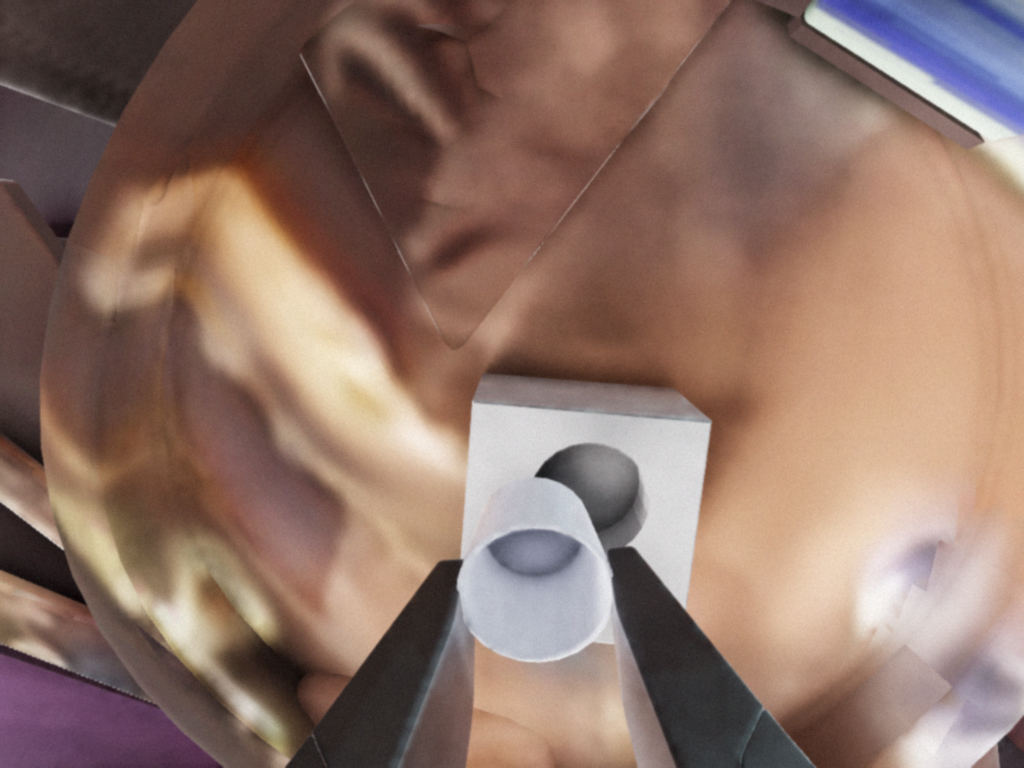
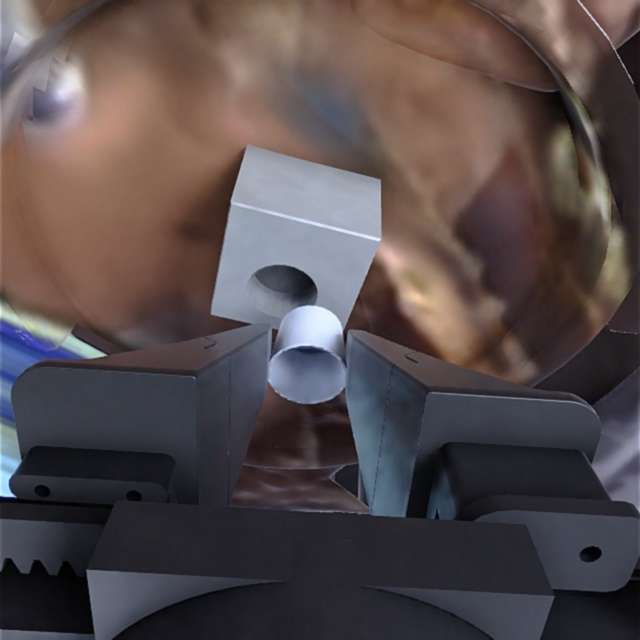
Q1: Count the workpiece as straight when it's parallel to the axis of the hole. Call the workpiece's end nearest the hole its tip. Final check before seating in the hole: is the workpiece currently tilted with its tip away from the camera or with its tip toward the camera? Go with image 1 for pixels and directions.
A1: It is tilted with its tip 7° toward the camera.
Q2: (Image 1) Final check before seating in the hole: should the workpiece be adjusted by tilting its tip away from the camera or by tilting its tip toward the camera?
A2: It should be adjusted by tilting its tip 7° away from the camera.
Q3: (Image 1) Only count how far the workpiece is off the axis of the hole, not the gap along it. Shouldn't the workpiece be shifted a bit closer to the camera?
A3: No
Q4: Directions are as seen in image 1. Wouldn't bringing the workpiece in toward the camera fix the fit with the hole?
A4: No
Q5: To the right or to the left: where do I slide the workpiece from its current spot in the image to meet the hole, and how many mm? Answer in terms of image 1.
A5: To the right, 10.0 mm
